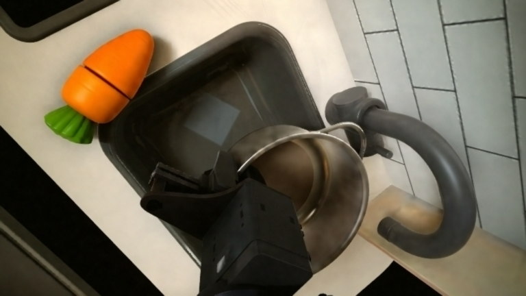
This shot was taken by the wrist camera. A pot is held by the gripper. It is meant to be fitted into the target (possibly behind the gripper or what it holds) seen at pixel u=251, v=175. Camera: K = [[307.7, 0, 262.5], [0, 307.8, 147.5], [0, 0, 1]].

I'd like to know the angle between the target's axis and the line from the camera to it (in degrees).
29
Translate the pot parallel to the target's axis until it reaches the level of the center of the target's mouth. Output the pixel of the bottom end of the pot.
(259, 174)
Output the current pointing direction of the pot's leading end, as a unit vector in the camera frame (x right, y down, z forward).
[-0.36, -0.31, 0.88]
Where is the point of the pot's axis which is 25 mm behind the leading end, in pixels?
(283, 197)
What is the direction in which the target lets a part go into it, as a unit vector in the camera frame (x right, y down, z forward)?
[-0.40, -0.25, 0.88]
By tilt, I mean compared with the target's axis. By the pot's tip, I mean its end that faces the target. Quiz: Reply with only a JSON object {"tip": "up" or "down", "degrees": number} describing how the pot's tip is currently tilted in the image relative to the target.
{"tip": "up", "degrees": 3}
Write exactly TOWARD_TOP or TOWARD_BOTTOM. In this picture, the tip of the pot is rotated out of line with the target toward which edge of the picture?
TOWARD_TOP
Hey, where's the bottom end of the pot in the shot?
(271, 184)
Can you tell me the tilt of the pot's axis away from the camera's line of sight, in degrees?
34
